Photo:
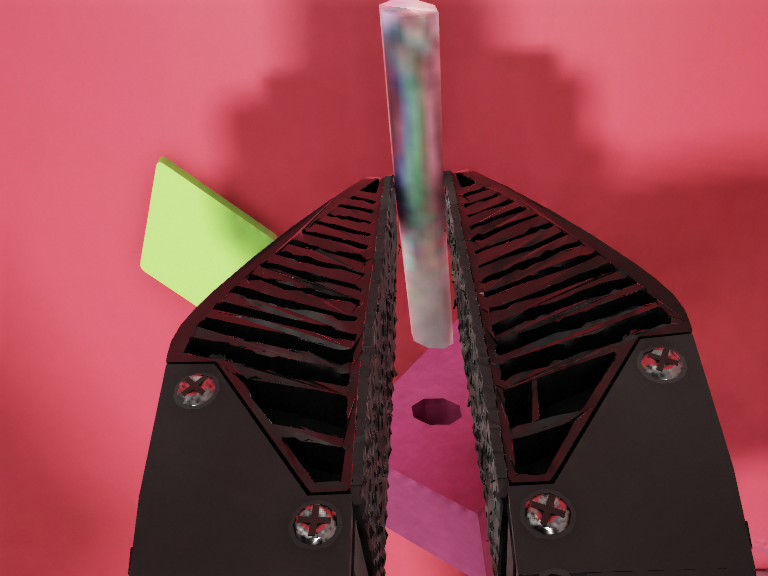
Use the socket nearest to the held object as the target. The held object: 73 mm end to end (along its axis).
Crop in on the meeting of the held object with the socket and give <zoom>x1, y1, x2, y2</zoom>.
<zoom>250, 210, 600, 560</zoom>
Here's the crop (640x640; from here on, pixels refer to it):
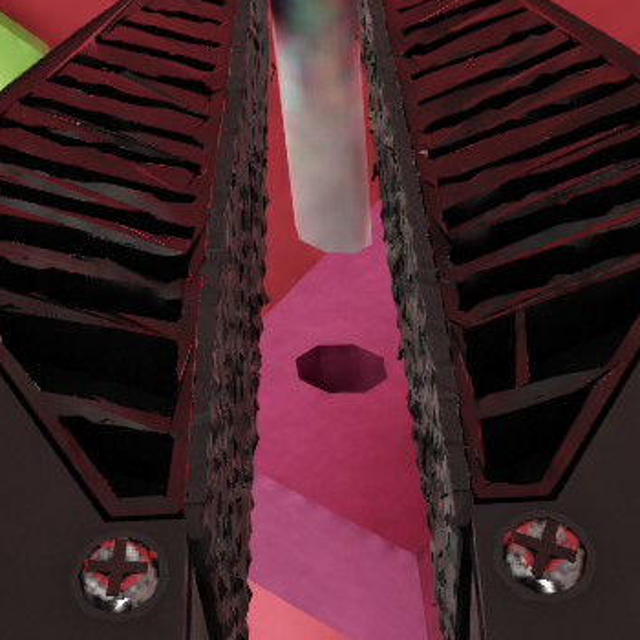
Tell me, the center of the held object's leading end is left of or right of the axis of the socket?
right
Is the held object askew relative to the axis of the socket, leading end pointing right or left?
left
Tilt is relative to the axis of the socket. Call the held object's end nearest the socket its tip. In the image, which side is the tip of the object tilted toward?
Left
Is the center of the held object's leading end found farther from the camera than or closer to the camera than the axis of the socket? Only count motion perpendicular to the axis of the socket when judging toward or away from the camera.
closer
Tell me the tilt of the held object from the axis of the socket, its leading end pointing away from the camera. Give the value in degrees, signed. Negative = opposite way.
+8
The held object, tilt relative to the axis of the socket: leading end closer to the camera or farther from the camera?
farther
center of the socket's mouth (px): (341, 368)
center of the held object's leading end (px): (333, 234)
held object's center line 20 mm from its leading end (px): (324, 108)
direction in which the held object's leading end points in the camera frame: [0.09, 0.70, 0.71]
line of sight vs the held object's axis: 41 degrees
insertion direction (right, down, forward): [0.15, 0.78, 0.60]
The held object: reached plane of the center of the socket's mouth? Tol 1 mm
no
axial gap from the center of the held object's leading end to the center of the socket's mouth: 27.4 mm
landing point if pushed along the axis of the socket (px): (358, 397)
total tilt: 8 degrees
